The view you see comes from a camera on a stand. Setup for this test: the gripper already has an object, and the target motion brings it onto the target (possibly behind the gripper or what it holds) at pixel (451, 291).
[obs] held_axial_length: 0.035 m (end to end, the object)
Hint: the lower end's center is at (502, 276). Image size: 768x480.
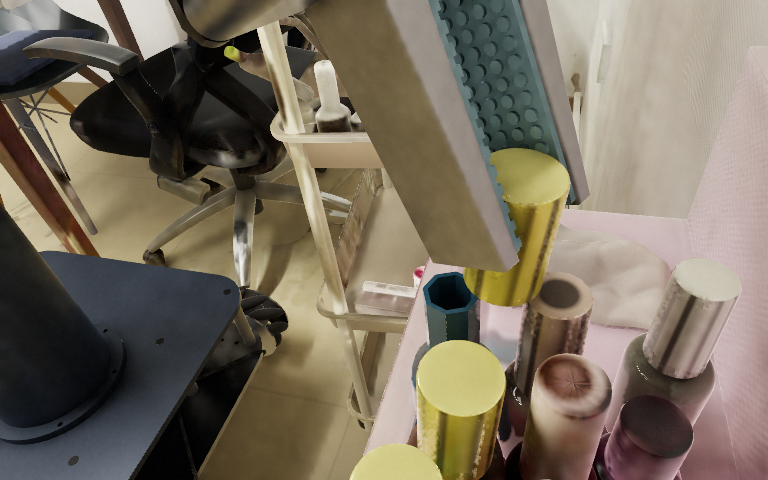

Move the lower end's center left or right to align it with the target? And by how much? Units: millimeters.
13.8 mm left
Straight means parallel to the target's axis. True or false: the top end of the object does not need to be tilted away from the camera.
False
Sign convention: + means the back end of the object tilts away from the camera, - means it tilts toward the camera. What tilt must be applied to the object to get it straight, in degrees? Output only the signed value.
+3
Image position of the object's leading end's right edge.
(541, 279)
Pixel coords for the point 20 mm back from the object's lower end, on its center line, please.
(512, 223)
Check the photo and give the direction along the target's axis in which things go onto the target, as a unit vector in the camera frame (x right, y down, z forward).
[0.11, 0.74, 0.66]
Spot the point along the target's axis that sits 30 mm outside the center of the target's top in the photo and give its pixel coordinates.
(448, 208)
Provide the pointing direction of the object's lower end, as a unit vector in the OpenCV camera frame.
[0.03, 0.70, 0.71]
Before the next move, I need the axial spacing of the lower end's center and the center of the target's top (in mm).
5.8
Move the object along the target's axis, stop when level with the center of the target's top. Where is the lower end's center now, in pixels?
(501, 291)
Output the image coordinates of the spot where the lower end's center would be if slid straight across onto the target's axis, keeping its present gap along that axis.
(450, 277)
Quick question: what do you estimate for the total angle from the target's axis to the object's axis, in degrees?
6
